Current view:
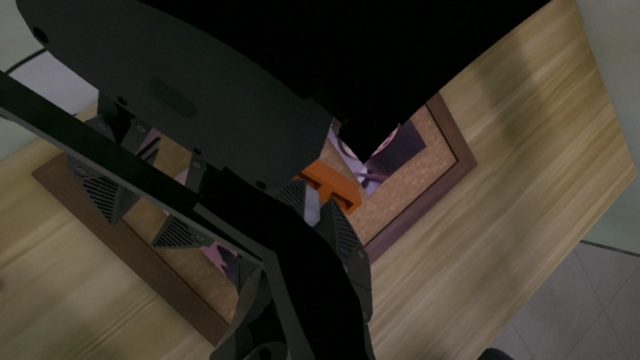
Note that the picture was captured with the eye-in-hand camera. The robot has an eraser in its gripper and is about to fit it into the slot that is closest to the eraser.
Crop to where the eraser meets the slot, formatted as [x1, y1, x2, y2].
[250, 140, 350, 240]
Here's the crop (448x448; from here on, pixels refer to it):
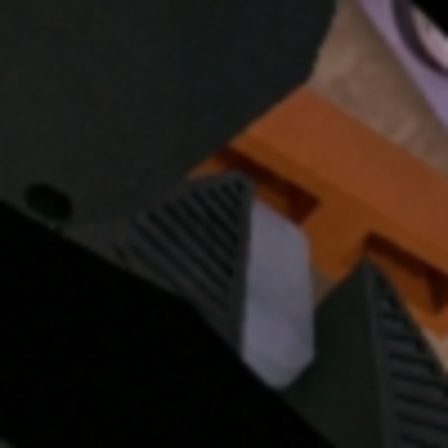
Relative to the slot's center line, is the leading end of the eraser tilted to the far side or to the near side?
Far side
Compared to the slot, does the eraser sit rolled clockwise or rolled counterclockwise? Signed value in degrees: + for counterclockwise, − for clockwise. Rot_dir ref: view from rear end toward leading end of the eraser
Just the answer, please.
-2
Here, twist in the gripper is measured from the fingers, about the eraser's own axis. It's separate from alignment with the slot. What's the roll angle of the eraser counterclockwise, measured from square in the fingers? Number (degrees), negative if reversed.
-1
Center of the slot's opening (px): (253, 187)
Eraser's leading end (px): (243, 214)
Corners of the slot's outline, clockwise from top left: (213, 135), (323, 200), (290, 236), (181, 173)
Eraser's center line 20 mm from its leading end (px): (245, 271)
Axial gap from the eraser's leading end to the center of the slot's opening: 9.2 mm
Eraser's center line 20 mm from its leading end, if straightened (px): (245, 281)
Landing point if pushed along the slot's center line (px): (242, 186)
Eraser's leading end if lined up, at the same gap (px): (254, 215)
